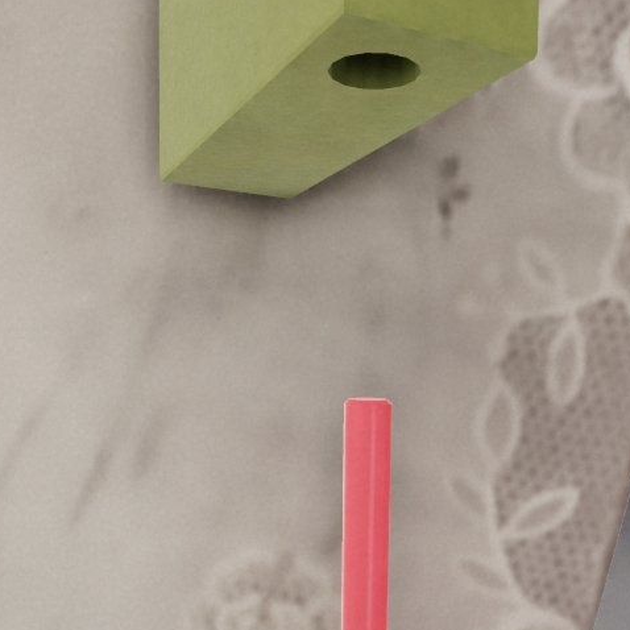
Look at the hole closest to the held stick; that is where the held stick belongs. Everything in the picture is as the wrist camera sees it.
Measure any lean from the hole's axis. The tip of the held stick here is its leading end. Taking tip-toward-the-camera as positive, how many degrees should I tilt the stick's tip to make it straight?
-6 degrees
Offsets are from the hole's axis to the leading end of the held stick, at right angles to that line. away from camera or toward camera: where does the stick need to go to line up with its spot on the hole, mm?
away from camera, 3.4 mm
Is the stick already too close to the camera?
Yes
